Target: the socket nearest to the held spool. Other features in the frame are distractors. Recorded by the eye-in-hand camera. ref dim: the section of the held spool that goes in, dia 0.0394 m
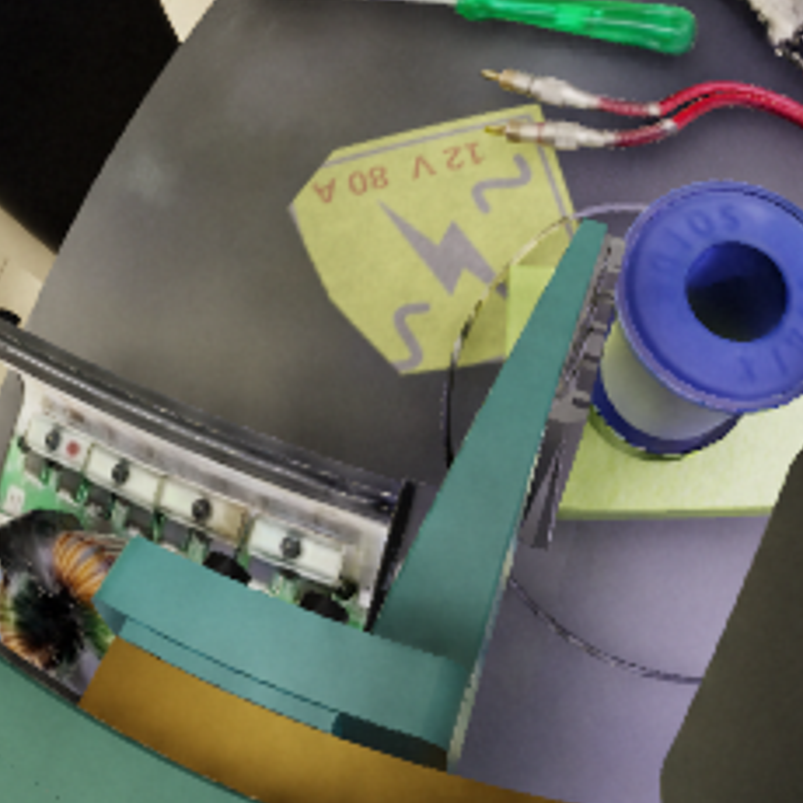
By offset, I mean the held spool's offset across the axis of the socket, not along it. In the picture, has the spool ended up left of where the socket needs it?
Yes
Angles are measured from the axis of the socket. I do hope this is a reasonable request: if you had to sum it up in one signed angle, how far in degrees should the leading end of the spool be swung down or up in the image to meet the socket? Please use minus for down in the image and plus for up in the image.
-2°
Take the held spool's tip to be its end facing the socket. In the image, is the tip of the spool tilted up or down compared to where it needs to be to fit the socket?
up
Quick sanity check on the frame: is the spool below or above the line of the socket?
Below
